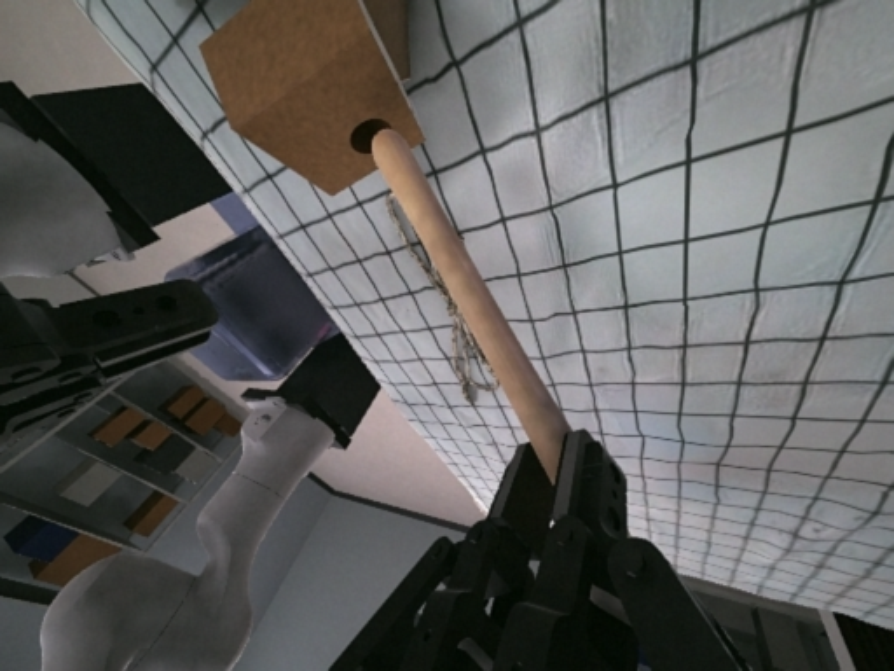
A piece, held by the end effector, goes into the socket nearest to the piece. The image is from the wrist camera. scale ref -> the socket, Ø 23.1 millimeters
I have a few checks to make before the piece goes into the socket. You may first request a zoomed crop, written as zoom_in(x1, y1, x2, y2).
zoom_in(230, 10, 550, 330)
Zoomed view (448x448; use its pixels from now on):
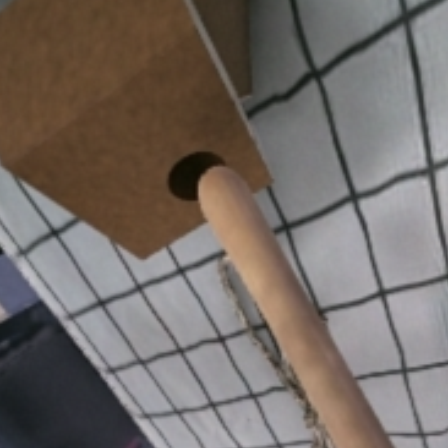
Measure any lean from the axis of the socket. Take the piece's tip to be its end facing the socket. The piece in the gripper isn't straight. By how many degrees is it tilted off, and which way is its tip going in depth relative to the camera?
4.0°, tip away from the camera
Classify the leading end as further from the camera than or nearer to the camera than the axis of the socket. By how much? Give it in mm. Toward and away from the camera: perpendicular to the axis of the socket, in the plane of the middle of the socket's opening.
nearer, 14.3 mm
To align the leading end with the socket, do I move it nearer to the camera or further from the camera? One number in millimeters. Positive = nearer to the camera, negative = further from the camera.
-14.3
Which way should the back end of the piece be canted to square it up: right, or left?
It should be canted left.
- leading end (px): (215, 182)
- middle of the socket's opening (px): (197, 177)
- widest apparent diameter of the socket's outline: 62 px
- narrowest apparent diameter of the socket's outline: 46 px
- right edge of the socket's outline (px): (226, 165)
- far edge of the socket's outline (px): (206, 197)
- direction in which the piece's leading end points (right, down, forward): [-0.47, -0.87, 0.12]
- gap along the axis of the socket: 14.8 mm
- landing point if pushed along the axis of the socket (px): (199, 143)
